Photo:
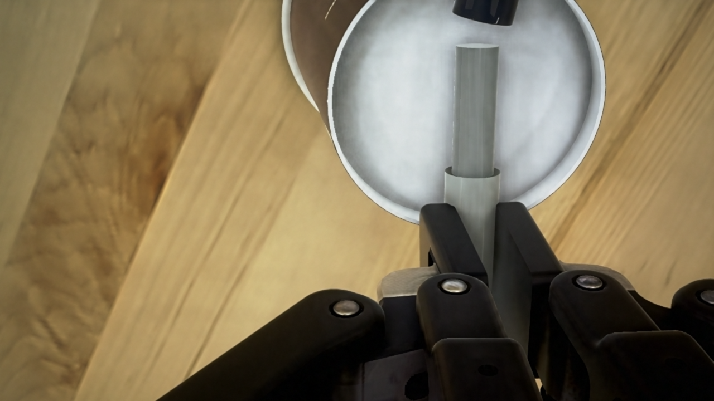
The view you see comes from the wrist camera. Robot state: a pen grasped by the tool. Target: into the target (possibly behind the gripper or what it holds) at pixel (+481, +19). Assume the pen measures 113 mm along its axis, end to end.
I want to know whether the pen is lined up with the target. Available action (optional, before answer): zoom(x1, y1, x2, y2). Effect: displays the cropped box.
zoom(390, 0, 600, 210)
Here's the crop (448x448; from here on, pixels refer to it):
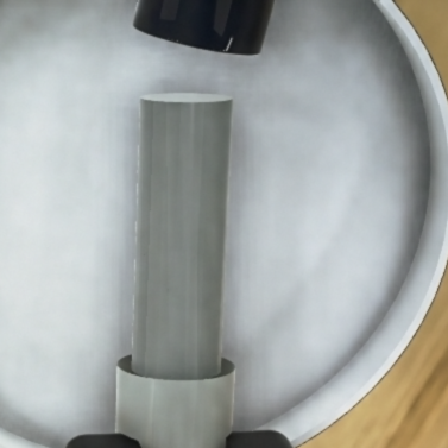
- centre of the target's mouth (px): (195, 40)
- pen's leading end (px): (186, 97)
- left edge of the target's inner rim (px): (141, 29)
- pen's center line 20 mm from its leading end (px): (178, 300)
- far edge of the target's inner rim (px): (197, 35)
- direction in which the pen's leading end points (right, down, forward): [-0.01, -0.96, -0.29]
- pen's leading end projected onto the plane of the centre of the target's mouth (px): (200, 39)
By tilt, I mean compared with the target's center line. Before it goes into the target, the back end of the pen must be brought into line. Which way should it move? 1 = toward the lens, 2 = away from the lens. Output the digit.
2
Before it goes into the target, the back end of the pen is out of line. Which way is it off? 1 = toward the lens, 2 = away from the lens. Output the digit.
1
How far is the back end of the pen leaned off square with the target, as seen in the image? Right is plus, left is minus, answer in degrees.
12°
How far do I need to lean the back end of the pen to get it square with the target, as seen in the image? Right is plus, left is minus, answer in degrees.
-12°
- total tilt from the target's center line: 12°
